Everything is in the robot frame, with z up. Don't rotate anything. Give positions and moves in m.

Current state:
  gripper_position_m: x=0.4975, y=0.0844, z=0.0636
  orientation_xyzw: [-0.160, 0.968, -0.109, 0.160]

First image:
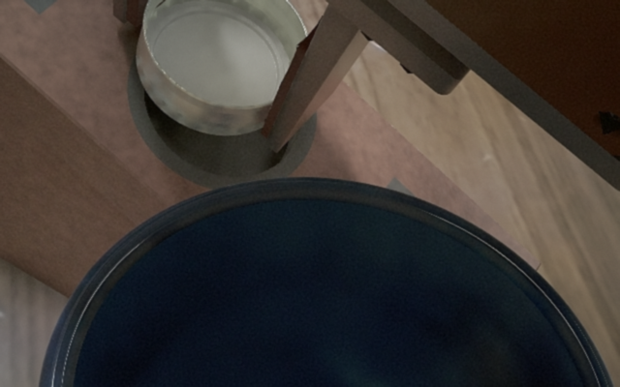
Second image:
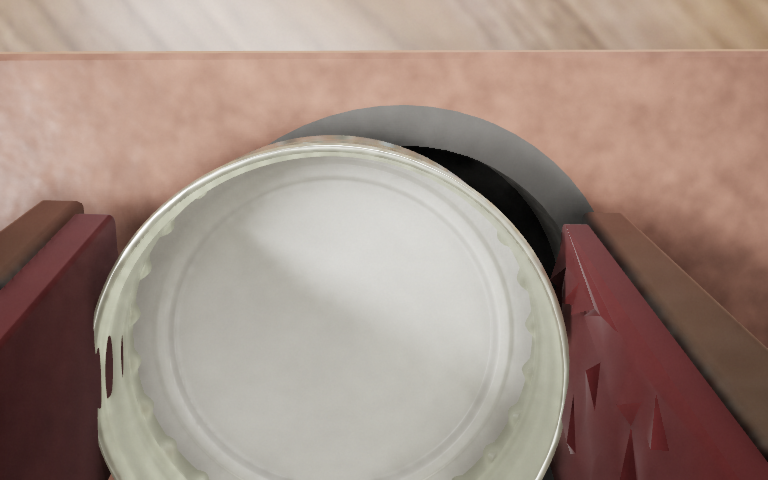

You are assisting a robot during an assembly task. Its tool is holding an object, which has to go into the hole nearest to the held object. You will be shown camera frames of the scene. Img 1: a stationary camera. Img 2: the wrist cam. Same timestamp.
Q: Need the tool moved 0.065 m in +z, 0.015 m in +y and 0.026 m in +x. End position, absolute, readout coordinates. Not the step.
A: x=0.5235, y=0.0994, z=0.1286

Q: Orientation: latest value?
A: [-0.160, 0.968, -0.109, 0.160]
